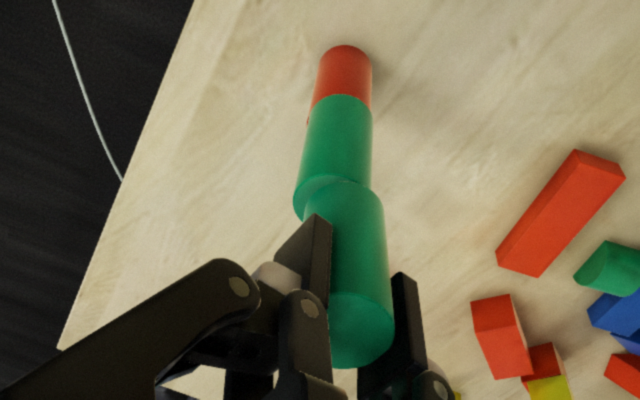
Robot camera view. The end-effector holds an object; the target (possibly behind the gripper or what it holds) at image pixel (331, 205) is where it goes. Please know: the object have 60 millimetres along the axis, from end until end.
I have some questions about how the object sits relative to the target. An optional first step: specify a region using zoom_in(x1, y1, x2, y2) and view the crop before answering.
zoom_in(220, 100, 490, 370)
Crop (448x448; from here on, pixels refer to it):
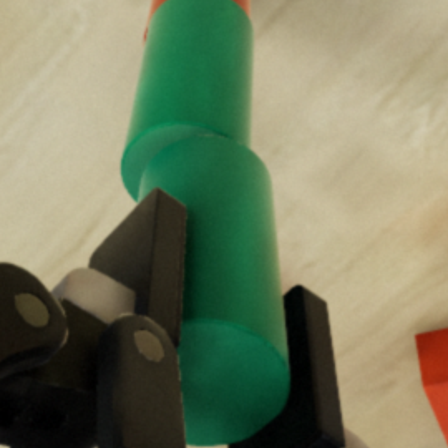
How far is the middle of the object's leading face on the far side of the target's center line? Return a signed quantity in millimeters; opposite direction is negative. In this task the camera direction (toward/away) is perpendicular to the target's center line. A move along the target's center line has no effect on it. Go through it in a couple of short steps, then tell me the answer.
Leading end at (206, 191), target at (185, 175)
Gap along the axis ≈ 3.9 mm
Pushed straight on, it lands at (207, 180)
Its miss has a component of 2.3 px farther from the camera
Scale that way ≈ 3.4 px/mm
Offset = 2.3 / 3.4 = 0.7 mm
=> 0.7
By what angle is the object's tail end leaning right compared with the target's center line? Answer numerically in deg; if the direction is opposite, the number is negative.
2
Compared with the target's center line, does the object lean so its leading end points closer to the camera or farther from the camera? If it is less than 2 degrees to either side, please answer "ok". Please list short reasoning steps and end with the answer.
If it were straight, the object would be seen about 41° from end-on
It's seen about 33° from end-on
Its tail end leans 41 - 33 = 8° closer to the camera, so its leading end points farther from the camera
=> farther
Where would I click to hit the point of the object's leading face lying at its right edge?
(272, 196)
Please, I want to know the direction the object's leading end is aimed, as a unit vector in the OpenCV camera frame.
[0.05, -0.53, 0.85]
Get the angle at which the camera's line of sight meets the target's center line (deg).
40
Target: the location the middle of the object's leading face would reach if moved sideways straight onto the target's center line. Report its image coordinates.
(183, 186)
